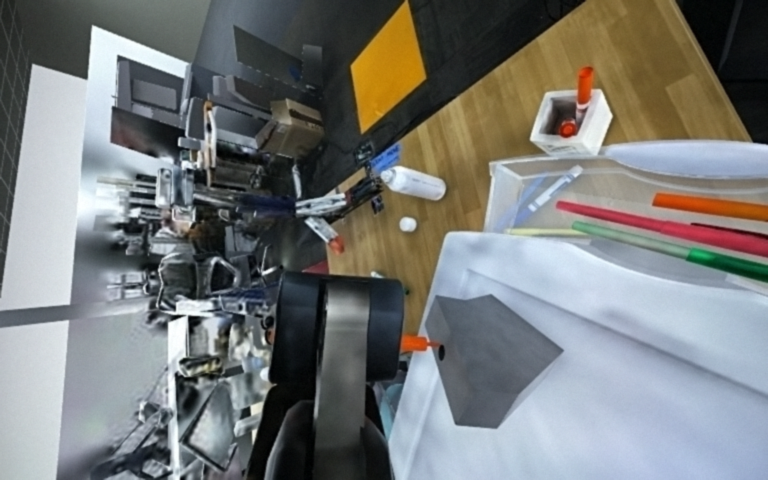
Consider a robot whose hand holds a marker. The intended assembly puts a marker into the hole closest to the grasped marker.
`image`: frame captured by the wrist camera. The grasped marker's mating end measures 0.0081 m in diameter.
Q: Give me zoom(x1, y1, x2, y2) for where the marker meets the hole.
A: zoom(380, 300, 480, 400)
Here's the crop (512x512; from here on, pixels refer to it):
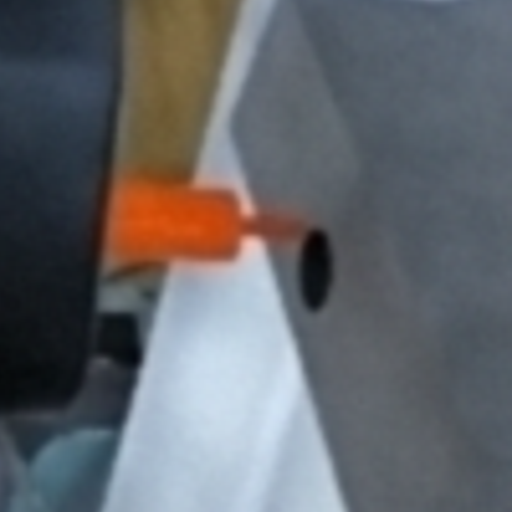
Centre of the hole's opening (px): [315, 269]
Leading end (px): [307, 230]
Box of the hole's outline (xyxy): [299, 228, 331, 311]
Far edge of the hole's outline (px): [299, 266]
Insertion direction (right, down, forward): [0.97, 0.19, 0.17]
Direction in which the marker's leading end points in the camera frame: [0.98, 0.12, 0.17]
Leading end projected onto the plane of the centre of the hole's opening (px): [316, 231]
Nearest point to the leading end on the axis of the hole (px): [305, 268]

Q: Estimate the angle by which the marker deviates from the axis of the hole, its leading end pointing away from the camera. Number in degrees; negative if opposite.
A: -1

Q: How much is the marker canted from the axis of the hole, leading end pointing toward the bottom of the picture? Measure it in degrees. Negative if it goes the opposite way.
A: -4

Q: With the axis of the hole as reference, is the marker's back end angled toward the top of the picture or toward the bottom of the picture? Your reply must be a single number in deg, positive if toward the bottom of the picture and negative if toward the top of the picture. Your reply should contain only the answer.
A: 4
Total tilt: 4 degrees
